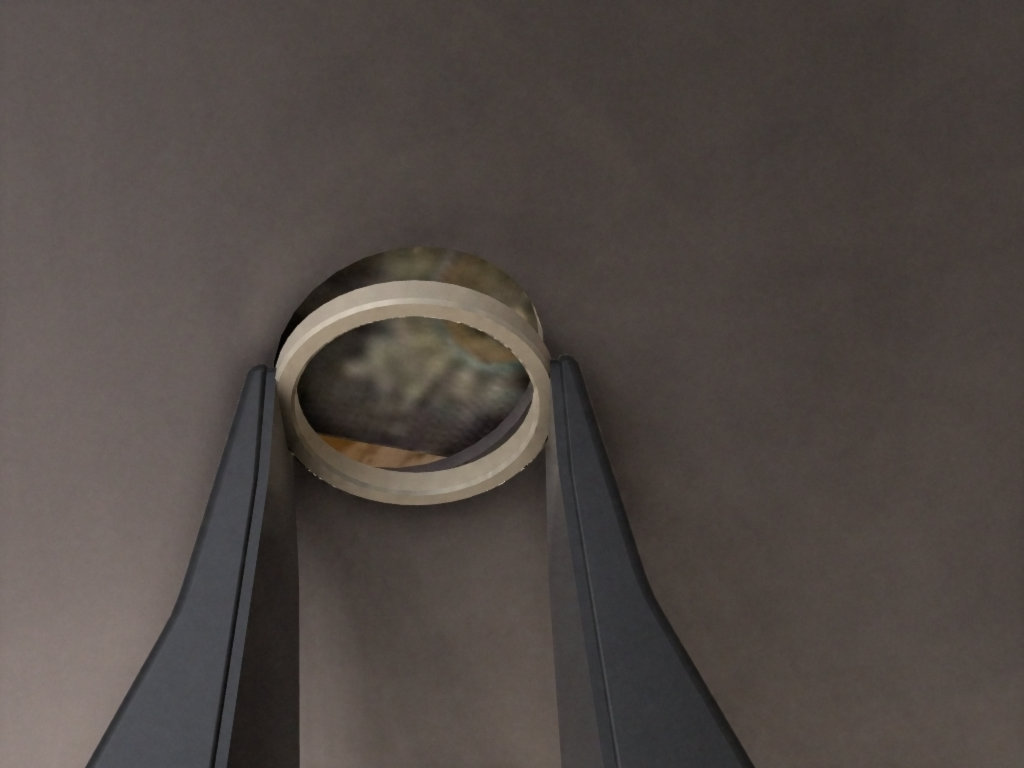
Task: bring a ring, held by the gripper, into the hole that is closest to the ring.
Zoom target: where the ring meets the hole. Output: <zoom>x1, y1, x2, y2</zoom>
<zoom>160, 50, 740, 630</zoom>
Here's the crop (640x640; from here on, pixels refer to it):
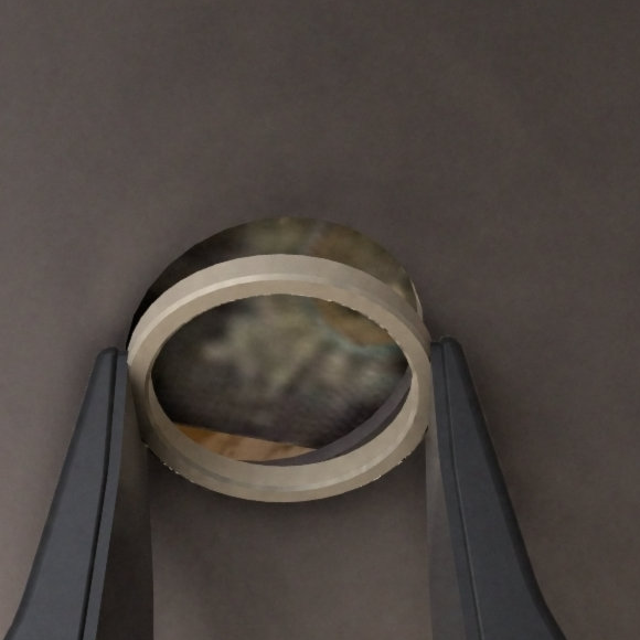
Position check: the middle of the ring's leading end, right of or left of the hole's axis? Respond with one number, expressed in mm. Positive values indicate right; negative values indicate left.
0
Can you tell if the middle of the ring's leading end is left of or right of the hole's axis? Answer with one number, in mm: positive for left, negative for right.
0
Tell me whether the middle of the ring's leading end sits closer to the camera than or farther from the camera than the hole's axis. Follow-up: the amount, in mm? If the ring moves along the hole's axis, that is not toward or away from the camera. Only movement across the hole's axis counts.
0 mm
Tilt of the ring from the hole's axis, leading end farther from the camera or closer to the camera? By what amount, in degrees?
6° closer
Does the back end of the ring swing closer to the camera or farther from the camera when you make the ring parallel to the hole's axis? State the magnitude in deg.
6° closer
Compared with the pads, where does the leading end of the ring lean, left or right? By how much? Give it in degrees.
0°
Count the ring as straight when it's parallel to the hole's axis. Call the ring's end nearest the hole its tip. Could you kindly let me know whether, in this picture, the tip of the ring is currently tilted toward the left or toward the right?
The tip is tilted toward the right.
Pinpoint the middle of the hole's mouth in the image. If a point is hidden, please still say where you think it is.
[278, 352]
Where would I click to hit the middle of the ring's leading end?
[282, 375]
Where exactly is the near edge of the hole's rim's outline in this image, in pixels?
[235, 224]
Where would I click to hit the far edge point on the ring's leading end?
[320, 477]
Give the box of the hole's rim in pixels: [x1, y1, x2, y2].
[124, 216, 423, 472]
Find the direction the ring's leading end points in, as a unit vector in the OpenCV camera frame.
[-0.05, -0.68, 0.74]
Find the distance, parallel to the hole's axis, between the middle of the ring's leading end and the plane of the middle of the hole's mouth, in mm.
4 mm
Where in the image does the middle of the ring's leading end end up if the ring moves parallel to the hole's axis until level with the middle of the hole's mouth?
[274, 351]
